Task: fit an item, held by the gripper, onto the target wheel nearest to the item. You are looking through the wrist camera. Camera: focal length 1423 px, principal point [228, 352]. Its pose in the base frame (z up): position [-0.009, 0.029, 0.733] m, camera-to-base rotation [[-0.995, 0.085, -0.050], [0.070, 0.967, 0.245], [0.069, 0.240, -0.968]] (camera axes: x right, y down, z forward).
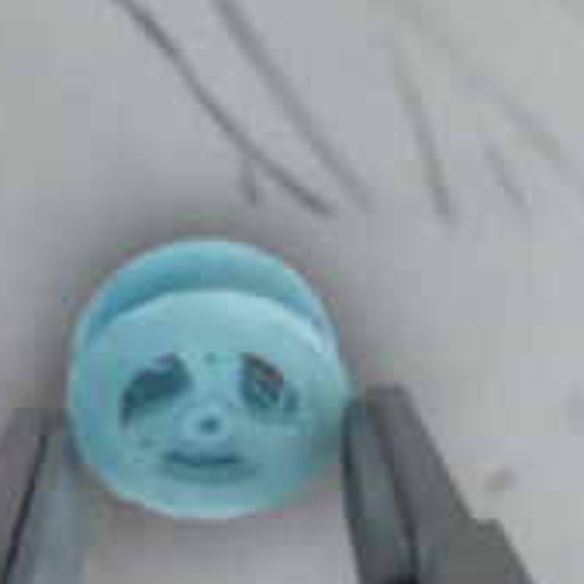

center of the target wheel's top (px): [205, 377]
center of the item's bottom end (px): [208, 395]
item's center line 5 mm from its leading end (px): [209, 425]
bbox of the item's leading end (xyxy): [71, 283, 343, 493]
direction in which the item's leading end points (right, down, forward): [-0.03, -0.62, 0.79]
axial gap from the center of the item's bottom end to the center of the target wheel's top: 6 mm
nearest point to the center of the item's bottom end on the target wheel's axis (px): [207, 390]
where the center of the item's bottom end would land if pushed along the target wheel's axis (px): [205, 381]
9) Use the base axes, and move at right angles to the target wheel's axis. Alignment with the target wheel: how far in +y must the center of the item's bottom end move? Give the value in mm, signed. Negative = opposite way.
-1
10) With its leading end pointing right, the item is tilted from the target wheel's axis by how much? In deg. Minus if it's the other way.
6.6
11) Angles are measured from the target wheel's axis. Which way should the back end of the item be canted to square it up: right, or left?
It should be canted right.
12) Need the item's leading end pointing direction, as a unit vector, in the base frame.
[-0.06, -0.40, -0.91]
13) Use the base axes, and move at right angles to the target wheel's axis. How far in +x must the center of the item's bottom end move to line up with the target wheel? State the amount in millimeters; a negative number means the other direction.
0
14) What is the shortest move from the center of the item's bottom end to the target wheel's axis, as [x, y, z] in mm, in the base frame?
[0.0, -0.5, 0.0]
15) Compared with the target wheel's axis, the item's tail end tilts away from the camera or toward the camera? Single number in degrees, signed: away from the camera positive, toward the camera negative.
23.3
